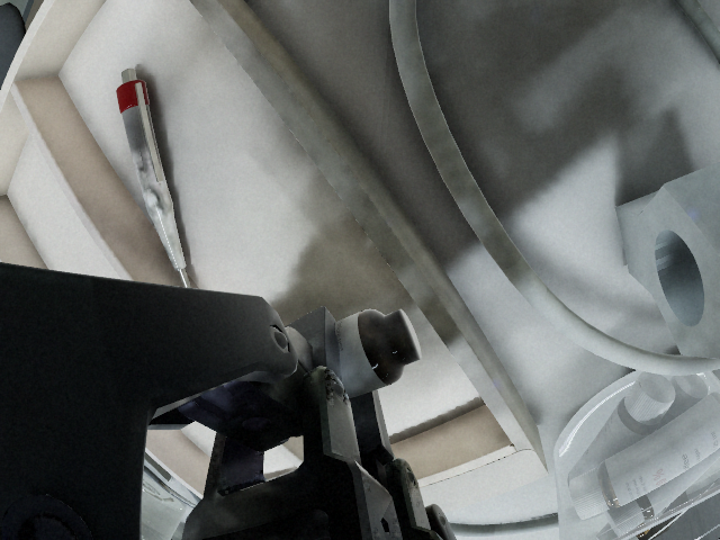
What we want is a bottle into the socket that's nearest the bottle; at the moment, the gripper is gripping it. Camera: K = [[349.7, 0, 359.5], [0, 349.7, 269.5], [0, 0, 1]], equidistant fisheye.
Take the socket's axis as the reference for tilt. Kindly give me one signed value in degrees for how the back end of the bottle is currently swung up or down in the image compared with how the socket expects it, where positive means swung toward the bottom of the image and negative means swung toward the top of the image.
+6°
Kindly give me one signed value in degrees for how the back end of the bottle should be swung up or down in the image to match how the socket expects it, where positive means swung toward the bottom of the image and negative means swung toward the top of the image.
-6°
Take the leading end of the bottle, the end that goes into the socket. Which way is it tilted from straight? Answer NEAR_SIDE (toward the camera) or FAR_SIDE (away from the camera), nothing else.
FAR_SIDE
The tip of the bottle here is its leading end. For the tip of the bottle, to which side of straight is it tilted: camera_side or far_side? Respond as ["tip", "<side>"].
["tip", "far_side"]
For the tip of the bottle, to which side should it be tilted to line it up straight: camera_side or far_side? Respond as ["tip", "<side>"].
["tip", "camera_side"]
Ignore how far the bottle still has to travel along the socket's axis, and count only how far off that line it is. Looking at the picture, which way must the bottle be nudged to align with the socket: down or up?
Down
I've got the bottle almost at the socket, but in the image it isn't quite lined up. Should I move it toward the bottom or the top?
bottom
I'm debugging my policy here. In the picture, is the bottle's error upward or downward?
Upward
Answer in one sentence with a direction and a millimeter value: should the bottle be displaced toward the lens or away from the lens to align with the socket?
It should be displaced 8 mm toward the lens.
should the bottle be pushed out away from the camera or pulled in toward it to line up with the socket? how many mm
pulled in toward the camera, 8 mm
